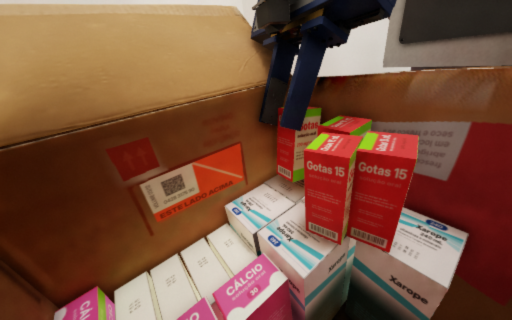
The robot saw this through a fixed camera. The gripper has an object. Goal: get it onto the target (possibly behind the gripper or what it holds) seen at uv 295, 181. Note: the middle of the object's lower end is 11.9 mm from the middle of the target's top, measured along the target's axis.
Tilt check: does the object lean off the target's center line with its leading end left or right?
left
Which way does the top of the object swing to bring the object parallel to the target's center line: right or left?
left
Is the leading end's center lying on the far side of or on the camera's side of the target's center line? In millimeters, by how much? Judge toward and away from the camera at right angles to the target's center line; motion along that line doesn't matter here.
Hard to tell from this view: probably between 9.0 mm to the camera's side and 2.0 mm to the far side. A closer look or another angle would help.
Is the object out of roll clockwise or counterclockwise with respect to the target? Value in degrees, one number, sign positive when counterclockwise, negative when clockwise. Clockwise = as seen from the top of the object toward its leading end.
-5
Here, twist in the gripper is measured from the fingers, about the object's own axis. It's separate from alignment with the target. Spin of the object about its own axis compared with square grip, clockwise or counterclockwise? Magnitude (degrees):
counterclockwise, 1 degree
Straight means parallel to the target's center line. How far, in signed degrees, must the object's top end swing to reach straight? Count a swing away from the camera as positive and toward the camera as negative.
-9°
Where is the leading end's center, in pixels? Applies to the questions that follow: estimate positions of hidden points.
(295, 174)
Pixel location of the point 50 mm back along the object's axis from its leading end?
(297, 138)
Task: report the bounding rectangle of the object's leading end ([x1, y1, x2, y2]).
[276, 167, 314, 182]
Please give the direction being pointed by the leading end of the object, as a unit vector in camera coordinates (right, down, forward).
[0.01, 0.94, 0.35]
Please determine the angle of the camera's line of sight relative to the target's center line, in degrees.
54 degrees
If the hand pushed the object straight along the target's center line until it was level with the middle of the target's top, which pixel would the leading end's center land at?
(295, 181)
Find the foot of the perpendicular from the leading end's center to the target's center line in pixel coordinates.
(294, 173)
